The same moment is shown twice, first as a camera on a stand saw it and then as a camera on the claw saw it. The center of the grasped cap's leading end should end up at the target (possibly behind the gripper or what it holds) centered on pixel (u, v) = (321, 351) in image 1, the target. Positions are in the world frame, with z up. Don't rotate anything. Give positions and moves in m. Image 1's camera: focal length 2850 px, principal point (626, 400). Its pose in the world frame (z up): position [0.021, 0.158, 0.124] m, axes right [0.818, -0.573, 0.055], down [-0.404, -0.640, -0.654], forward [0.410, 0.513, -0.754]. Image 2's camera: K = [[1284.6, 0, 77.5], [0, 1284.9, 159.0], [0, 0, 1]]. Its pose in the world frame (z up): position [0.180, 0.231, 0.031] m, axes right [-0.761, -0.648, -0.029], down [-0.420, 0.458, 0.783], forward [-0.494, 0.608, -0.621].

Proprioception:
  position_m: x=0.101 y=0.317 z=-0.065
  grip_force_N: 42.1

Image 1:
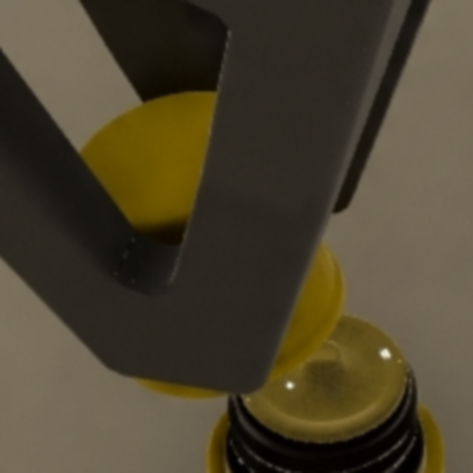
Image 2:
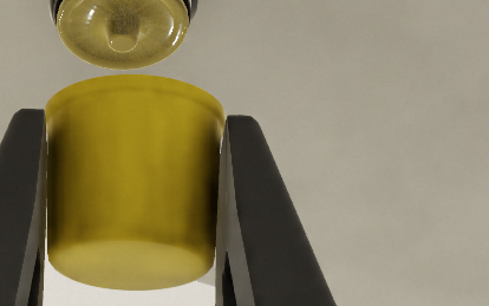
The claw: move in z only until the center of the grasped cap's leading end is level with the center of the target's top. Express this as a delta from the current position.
x=0.000 y=0.000 z=-0.004
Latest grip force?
42.1 N
